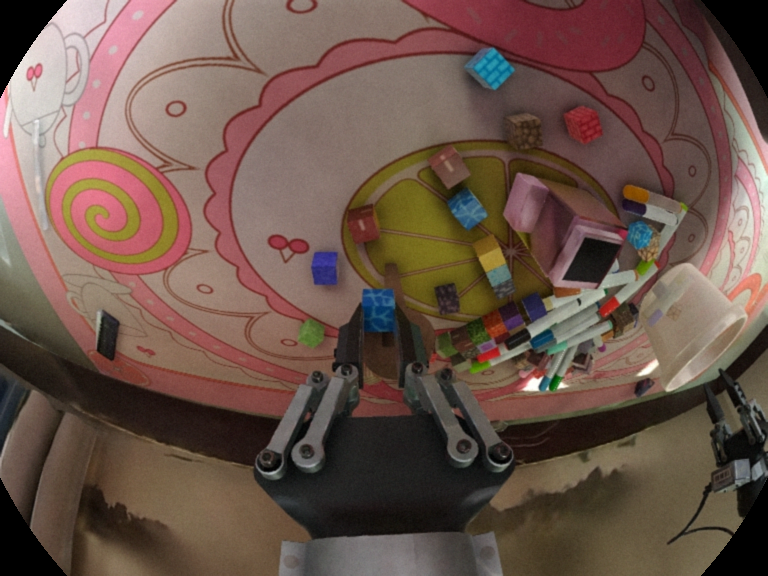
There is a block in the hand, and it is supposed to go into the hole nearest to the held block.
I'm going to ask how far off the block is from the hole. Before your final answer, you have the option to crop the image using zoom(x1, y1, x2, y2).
zoom(320, 250, 440, 370)
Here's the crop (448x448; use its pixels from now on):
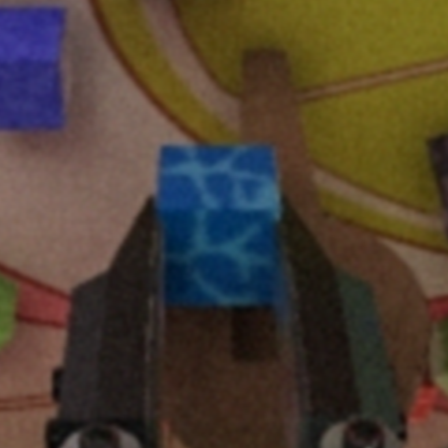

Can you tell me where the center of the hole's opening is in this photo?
(290, 312)

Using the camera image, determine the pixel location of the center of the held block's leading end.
(216, 270)

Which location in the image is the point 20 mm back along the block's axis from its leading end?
(217, 175)

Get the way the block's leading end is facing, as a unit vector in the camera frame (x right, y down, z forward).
[-0.02, 0.85, 0.53]

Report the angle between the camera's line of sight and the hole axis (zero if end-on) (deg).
39°

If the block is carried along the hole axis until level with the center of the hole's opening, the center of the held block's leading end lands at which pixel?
(216, 304)

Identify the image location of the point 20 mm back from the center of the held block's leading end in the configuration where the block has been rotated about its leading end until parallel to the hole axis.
(218, 190)

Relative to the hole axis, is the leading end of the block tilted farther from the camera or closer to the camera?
closer

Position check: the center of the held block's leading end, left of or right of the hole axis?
left

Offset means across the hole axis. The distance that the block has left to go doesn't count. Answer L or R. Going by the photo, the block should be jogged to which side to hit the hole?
R
